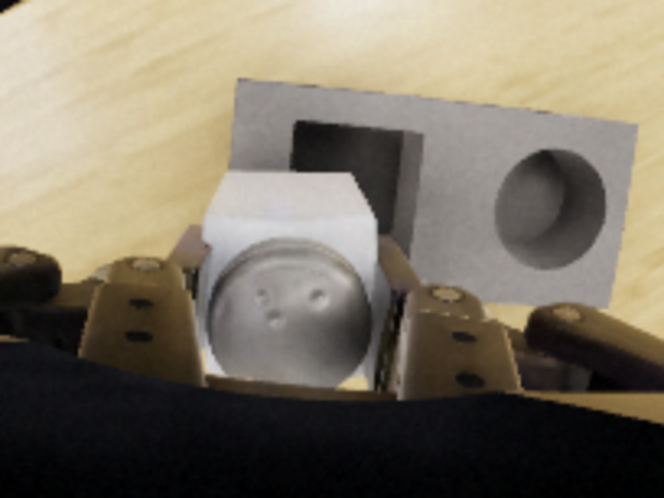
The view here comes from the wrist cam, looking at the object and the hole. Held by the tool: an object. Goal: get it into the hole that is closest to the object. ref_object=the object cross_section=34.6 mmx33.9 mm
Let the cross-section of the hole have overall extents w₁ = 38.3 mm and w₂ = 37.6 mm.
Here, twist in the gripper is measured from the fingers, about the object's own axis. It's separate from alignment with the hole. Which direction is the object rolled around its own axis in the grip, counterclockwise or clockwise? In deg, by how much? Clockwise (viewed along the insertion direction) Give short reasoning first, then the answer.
Across its leading end, its midline runs from (225, 233) to (350, 234)
Square in the fingers, that would run from (225, 226) to (349, 241)
So it's rolled about 6° counterclockwise
So: 6° counterclockwise
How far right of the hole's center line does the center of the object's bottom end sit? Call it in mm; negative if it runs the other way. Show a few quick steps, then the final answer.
Leading end at (287, 234), hole at (353, 192)
Gap along the axis ≈ 11.7 mm
Pushed straight in, it lands at (287, 225)
Its miss has a component of 65.4 px left
Scale that way ≈ 3.49 px/mm
Offset = 65.4 / 3.49 = 18.7 mm
So: -18.7
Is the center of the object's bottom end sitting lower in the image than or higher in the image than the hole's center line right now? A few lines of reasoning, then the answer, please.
Leading end at (287, 234), hole at (353, 192)
Gap along the axis ≈ 11.7 mm
Pushed straight in, it lands at (287, 225)
Its miss has a component of 32.3 px down in the image
Scale that way ≈ 3.43 px/mm
Offset = 32.3 / 3.43 = 9.4 mm
So: Lower
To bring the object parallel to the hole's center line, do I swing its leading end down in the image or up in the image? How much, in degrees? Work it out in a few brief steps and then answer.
Leading end at (287, 234)
50 mm back along its center line: (288, 299)
If it were straight, that would be at (288, 290)
The difference has a component of 9.4 px down in the image
At about 4.73 px/mm, that's 9.4 / 4.73 = 2.0 mm
Its rear end leans asin(2.0 / 50) = 2° that way, so its leading end points up in the image
So: 2° down
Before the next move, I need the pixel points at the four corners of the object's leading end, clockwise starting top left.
(225, 170), (352, 172), (348, 294), (225, 293)
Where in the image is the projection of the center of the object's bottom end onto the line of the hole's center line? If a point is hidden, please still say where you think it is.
(357, 199)
